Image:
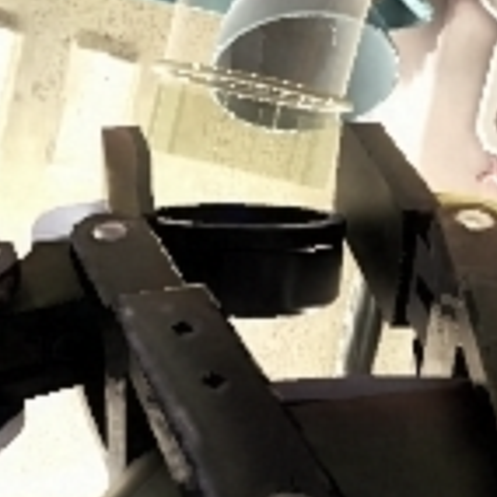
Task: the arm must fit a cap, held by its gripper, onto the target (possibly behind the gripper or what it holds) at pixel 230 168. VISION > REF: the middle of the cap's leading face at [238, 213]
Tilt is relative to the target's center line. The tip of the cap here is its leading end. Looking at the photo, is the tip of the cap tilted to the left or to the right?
To the left.

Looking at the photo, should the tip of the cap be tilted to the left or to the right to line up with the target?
To the right.

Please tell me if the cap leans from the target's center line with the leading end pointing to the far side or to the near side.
near side

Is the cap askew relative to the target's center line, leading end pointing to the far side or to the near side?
near side
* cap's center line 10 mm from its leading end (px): [238, 266]
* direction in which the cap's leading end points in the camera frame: [0.01, -1.00, -0.01]
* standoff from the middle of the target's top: 0.8 cm
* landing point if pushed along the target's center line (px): [248, 172]
